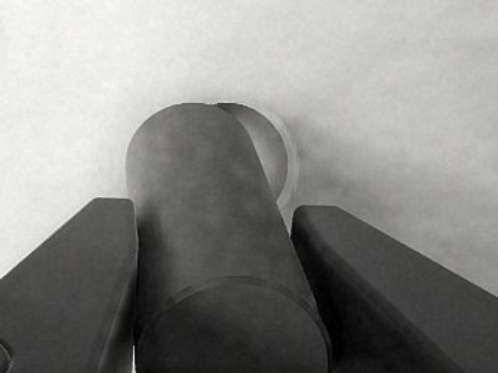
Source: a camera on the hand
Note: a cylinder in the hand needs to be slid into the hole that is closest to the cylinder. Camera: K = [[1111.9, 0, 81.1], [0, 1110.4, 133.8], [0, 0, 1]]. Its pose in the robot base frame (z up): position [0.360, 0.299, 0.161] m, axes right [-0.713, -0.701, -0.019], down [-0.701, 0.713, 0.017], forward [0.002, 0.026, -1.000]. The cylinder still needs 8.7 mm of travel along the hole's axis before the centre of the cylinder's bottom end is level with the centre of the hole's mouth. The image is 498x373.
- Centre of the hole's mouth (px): (231, 167)
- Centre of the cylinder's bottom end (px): (190, 163)
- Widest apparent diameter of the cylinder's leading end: 131 px
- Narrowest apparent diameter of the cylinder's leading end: 122 px
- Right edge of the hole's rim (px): (297, 167)
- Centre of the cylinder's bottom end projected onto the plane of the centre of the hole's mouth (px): (185, 160)
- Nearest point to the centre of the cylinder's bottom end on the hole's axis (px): (239, 170)
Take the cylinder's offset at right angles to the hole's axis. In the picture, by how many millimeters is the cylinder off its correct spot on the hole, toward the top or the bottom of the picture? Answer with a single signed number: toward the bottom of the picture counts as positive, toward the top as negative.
-0.8 mm
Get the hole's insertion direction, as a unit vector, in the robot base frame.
[0.00, 0.00, -1.00]
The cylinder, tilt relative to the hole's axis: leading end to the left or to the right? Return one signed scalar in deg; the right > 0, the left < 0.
0
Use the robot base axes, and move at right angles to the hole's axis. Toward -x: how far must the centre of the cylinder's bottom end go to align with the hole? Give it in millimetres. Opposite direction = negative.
4.9
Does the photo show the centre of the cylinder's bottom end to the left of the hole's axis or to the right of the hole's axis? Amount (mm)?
6.0 mm left
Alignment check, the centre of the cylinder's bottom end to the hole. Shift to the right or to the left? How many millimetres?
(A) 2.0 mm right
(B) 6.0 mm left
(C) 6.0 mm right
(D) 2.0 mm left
C
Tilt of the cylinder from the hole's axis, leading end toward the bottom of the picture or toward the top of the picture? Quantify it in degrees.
17° up
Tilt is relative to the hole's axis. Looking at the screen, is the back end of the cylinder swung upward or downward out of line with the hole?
downward
